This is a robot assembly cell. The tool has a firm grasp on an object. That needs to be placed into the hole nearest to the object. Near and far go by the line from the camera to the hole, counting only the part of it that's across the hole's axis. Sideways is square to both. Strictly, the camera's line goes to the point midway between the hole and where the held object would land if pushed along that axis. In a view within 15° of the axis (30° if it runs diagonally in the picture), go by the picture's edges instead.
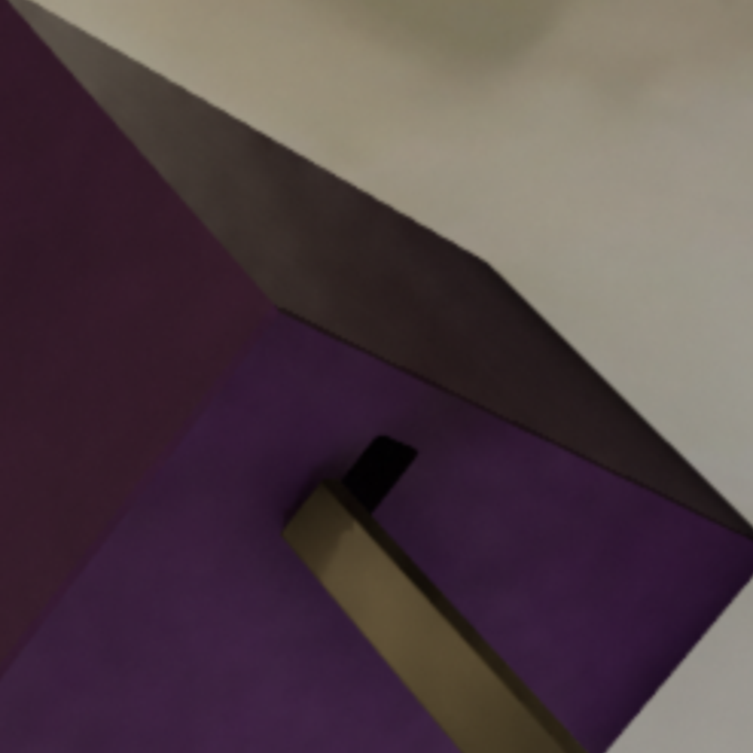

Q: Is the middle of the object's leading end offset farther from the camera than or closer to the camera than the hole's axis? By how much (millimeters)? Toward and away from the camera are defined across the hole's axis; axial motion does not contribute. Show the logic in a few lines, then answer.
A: Leading end at (309, 506), hole at (362, 489)
Gap along the axis ≈ 0.8 mm
Pushed straight in, it lands at (304, 500)
Its miss has a component of 28.8 px closer to the camera
Scale that way ≈ 8.01 px/mm
Offset = 28.8 / 8.01 = 3.6 mm
Answer: closer, 3.6 mm

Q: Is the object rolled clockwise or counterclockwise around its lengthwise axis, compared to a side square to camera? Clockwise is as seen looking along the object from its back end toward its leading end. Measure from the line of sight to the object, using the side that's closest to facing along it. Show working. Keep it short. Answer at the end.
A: Across its leading end, its midline runs from (287, 533) to (330, 478)
Square to the camera, that would run from (279, 531) to (338, 481)
So it's rolled about 26° counterclockwise
Answer: counterclockwise

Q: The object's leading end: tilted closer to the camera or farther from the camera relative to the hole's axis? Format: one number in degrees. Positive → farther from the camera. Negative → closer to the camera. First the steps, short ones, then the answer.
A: If it were straight, the object would be seen about 50° from end-on
It's seen about 67° from end-on
Its back end leans 67 - 50 = 17° farther from the camera, so its leading end points closer to the camera
Answer: -17

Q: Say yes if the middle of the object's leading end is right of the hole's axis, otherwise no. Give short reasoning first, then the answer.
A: Leading end at (309, 506), hole at (362, 489)
Gap along the axis ≈ 0.8 mm
Pushed straight in, it lands at (304, 500)
Its miss has a component of 51.9 px left
Scale that way ≈ 12.58 px/mm
Offset = 51.9 / 12.58 = 4.1 mm
Answer: no

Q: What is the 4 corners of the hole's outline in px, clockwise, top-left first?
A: (378, 432), (421, 451), (347, 545), (303, 528)

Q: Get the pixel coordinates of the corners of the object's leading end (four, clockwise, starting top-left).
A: (320, 478), (340, 478), (297, 533), (277, 534)

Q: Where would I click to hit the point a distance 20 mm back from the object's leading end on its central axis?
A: (468, 689)

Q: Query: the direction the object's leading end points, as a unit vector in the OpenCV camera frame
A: [-0.64, -0.69, 0.35]
